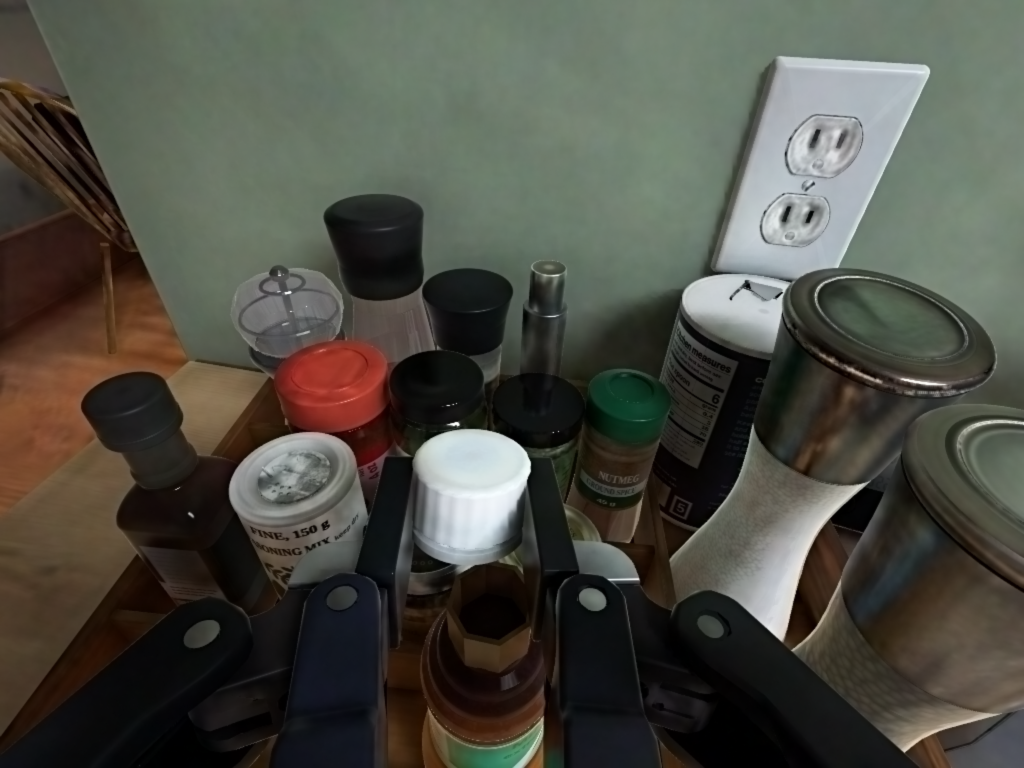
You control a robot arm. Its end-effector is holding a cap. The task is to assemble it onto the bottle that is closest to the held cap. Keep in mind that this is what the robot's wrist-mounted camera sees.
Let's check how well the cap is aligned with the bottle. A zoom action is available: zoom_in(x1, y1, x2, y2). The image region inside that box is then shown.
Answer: zoom_in(300, 400, 620, 720)
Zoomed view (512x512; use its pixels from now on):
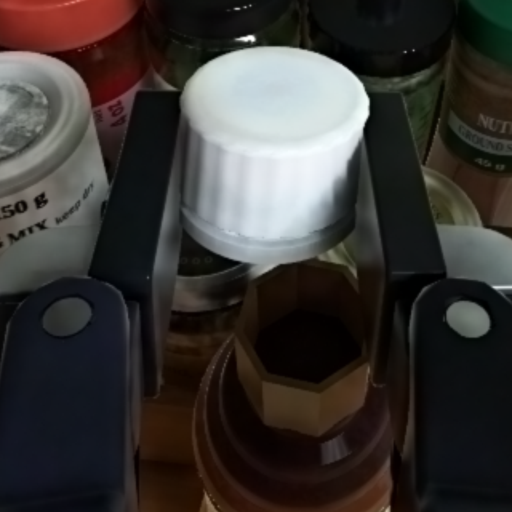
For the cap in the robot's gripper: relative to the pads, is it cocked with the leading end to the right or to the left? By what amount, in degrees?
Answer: Left, 0.4°
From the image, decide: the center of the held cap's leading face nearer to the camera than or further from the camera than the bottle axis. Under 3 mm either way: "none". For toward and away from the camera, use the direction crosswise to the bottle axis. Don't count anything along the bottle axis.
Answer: Further
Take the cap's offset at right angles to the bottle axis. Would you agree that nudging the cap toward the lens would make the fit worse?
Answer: No
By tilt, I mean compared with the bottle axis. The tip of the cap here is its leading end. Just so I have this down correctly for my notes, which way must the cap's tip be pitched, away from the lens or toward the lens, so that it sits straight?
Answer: Away
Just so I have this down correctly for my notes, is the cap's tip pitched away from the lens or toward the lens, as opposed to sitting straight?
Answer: Toward
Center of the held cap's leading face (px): [270, 193]
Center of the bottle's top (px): [306, 318]
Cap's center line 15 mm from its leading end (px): [274, 115]
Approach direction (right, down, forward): [-0.03, 0.78, 0.63]
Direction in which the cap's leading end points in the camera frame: [-0.08, 0.90, 0.44]
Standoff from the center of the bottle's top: 25.1 mm
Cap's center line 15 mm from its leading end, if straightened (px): [268, 130]
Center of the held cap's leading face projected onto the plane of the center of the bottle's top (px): [273, 279]
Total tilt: 13.2°
